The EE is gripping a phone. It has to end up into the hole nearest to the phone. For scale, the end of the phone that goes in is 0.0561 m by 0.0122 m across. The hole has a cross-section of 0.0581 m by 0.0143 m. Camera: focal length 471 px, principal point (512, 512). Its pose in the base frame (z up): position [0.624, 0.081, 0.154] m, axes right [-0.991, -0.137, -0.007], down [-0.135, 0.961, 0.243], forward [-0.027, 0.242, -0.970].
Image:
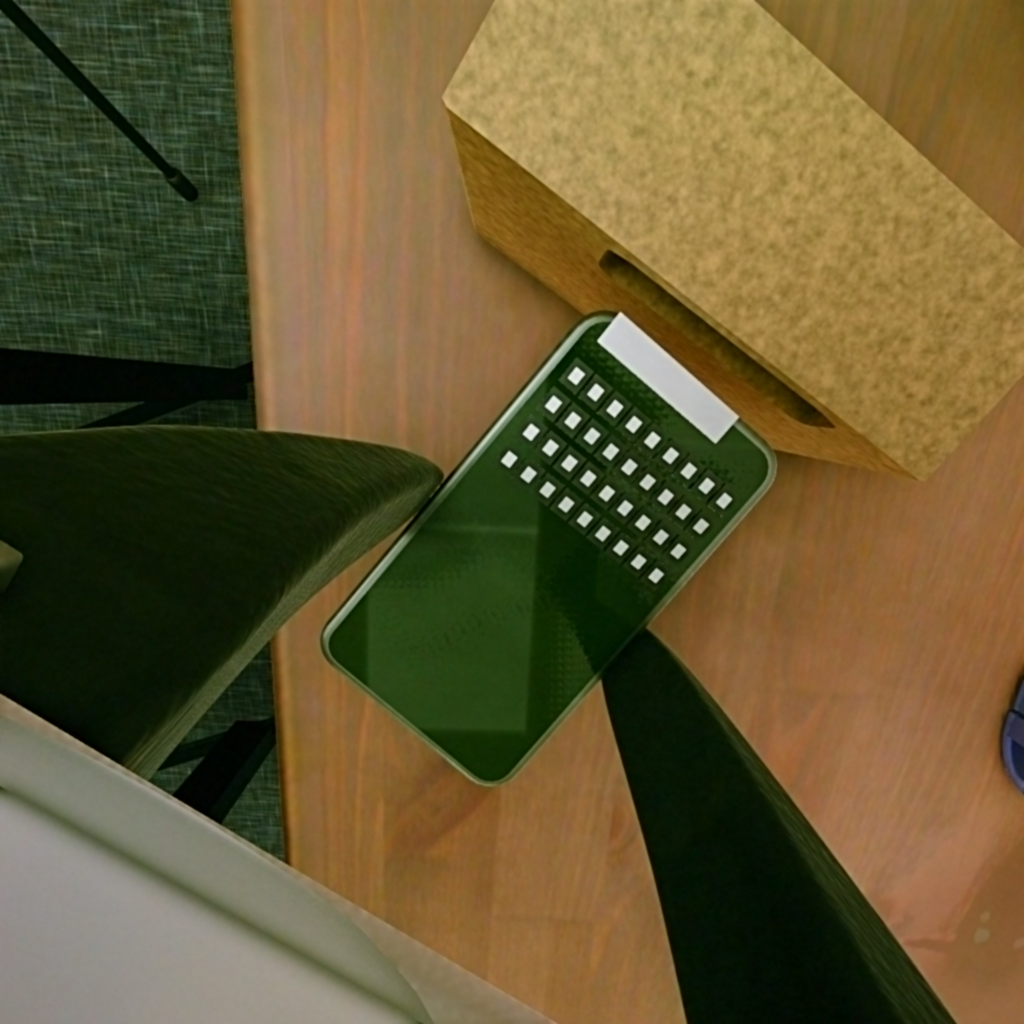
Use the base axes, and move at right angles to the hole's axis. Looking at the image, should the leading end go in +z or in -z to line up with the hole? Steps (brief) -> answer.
Move right ≈ -0.3 mm, along [-0.86, 0.43, 0.27]
Move away from the camera ≈ -4.4 mm, along [-0.24, 0.12, -0.96]
z: -0.3 × 0.27 + -4.4 × -0.96 = 4.1 mm
Answer: +z
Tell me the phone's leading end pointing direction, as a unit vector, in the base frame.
[-0.50, -0.87, -0.03]
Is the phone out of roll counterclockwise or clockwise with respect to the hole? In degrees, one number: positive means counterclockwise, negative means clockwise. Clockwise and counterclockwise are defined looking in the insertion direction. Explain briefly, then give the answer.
Across its leading end, its midline runs from (607, 307) to (769, 446)
Matched to the hole, that would run from (607, 307) to (769, 446)
So it's rolled about 0°
Answer: 0
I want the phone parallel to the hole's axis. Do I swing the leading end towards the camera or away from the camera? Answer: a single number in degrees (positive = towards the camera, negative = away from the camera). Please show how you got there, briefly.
If it were straight, the phone would be seen about 78° from end-on
It's seen about 75° from end-on
Its rear end leans 78 - 75 = 3° towards the camera, so its leading end points away from the camera
Answer: 3
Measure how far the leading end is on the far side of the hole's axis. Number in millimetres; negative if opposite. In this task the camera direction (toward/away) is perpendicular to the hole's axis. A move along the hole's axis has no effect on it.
4.4
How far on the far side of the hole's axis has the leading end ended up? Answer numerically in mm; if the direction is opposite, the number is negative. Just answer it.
4.4
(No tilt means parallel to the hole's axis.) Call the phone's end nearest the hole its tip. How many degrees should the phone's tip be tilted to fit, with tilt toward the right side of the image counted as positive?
-2°
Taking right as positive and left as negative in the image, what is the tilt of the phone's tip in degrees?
2°
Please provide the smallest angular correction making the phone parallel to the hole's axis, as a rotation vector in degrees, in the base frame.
[-2, 1, 3]
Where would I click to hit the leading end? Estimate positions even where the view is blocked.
(691, 379)
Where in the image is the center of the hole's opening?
(715, 345)
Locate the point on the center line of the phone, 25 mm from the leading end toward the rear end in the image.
(616, 470)
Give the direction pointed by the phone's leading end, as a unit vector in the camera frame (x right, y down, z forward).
[0.61, -0.78, -0.16]
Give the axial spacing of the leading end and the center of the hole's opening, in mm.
7.0
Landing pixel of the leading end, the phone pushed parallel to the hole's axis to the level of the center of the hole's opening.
(712, 351)
